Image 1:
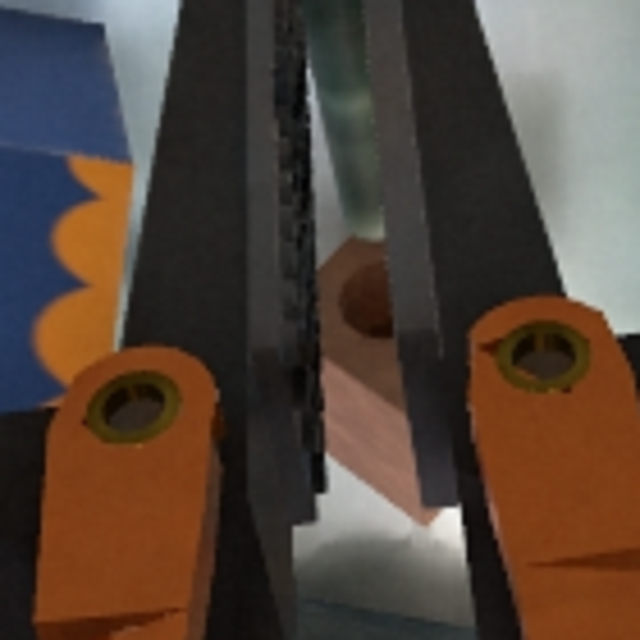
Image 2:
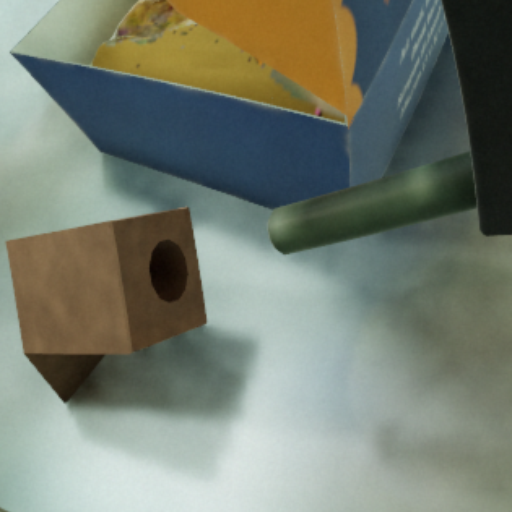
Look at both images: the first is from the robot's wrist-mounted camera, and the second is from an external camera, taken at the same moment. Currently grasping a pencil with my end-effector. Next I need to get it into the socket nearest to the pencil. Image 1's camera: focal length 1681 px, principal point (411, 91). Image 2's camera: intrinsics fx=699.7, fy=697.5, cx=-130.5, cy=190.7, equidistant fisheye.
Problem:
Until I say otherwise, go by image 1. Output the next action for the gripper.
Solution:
Tilt the pencil's back end 4° away from the camera, pivoting on its leading end. Move the pencil 7.1 mm away from the camera. Then push it straight in.
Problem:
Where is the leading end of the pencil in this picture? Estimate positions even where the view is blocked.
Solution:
(375, 216)
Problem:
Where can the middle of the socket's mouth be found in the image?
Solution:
(384, 299)
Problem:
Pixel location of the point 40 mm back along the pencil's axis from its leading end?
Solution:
(339, 15)
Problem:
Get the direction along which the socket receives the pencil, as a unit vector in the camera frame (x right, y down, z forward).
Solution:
[0.06, 0.64, 0.76]
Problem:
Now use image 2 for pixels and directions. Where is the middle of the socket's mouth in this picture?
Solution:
(169, 271)
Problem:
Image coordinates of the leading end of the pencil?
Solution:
(277, 232)
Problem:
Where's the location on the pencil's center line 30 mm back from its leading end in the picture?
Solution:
(433, 190)
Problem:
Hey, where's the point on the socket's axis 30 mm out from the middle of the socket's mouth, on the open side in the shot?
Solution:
(296, 253)
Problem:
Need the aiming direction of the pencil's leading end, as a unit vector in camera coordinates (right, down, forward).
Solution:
[-0.43, 0.23, 0.87]
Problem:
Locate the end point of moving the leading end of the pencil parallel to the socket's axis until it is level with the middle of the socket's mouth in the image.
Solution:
(149, 252)
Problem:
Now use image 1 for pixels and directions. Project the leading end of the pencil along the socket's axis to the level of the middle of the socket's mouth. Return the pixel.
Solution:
(392, 342)
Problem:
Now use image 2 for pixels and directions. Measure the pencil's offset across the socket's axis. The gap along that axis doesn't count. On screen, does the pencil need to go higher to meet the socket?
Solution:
No
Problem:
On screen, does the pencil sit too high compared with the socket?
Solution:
Yes
